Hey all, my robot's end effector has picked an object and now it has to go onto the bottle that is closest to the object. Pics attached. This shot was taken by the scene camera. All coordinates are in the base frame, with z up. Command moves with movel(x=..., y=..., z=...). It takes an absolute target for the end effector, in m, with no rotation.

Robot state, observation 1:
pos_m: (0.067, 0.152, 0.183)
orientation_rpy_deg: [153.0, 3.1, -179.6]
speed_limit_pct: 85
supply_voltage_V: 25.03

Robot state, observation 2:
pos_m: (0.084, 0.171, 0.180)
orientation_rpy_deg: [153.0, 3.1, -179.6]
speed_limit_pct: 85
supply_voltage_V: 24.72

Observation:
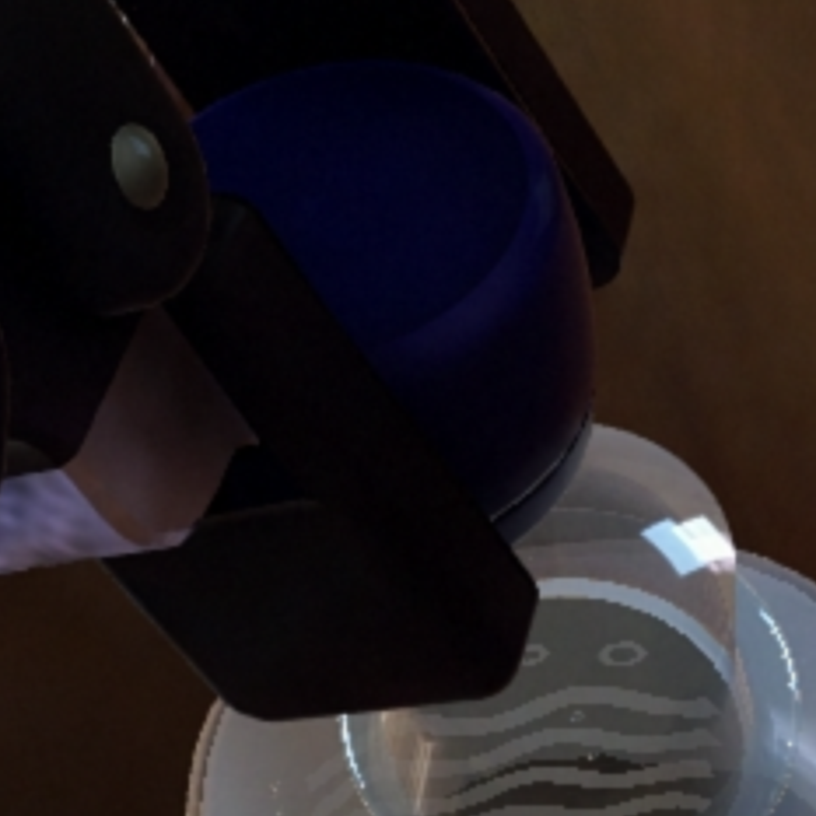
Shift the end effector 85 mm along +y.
movel(x=0.084, y=0.256, z=0.180)

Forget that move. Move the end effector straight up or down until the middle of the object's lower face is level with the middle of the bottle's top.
movel(x=0.084, y=0.171, z=0.176)

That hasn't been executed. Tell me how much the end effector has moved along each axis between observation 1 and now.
(0.017, 0.019, -0.003)

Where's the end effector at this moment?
(0.084, 0.171, 0.180)
